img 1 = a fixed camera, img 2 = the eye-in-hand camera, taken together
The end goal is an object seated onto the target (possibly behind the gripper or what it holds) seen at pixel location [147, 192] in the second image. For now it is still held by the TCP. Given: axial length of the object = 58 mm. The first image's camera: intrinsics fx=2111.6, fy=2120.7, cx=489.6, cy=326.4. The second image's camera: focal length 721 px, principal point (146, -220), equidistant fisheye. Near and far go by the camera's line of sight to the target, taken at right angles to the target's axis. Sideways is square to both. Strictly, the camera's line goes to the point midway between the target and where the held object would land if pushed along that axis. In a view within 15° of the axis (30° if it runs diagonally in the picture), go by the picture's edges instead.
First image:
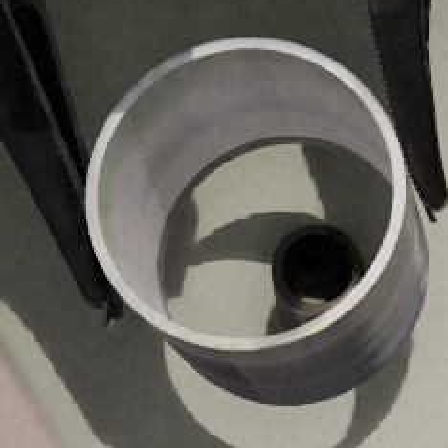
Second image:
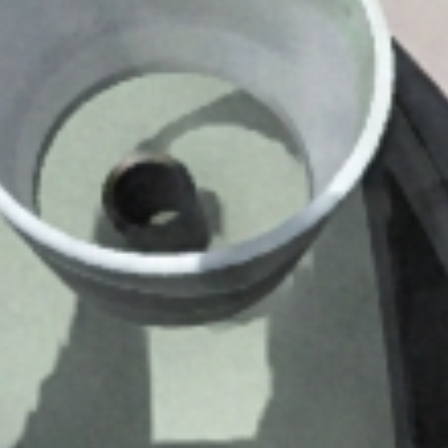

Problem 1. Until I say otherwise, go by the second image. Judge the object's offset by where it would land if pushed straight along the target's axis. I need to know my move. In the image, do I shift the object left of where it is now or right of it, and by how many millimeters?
Left of it, 5 mm

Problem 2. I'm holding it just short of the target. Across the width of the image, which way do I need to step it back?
To the left.

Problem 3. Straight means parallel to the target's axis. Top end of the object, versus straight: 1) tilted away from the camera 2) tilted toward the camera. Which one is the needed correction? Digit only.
1

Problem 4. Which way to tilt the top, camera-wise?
Away from the camera.

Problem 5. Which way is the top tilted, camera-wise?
Toward the camera.

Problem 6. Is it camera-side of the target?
Yes.

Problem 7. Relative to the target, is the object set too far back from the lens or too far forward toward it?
Too far forward toward the lens, 3 mm.

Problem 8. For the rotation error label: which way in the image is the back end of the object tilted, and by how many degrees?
Right, 5°
